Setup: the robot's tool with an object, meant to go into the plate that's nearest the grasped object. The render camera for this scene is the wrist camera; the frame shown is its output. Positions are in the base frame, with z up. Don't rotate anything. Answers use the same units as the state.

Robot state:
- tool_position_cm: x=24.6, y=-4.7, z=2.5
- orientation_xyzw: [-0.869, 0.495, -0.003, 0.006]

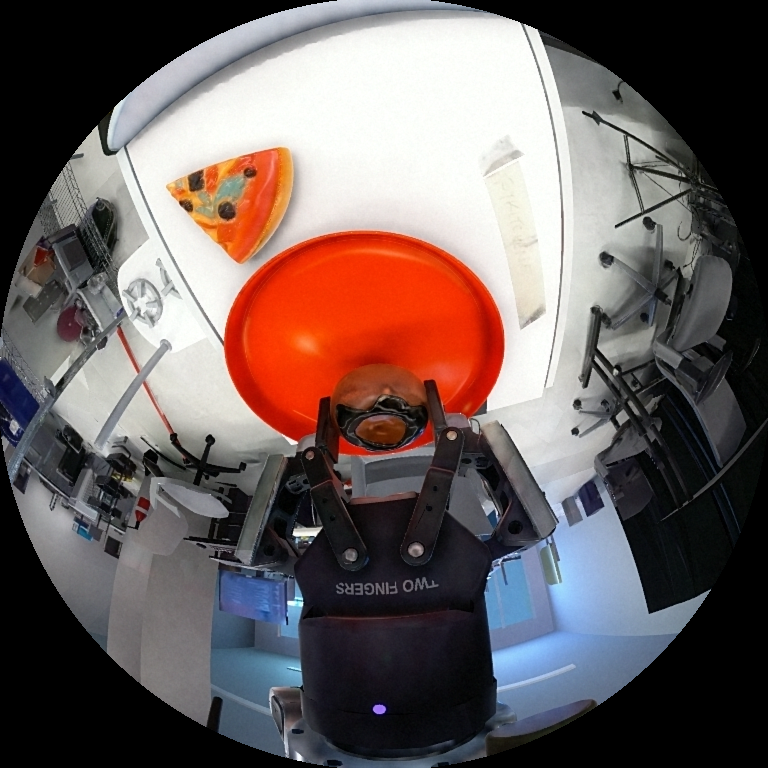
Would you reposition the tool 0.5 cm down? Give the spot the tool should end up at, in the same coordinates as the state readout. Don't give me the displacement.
x=24.6, y=-4.7, z=2.0

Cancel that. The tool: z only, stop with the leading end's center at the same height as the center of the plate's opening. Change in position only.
x=0.0, y=0.0, z=-0.8
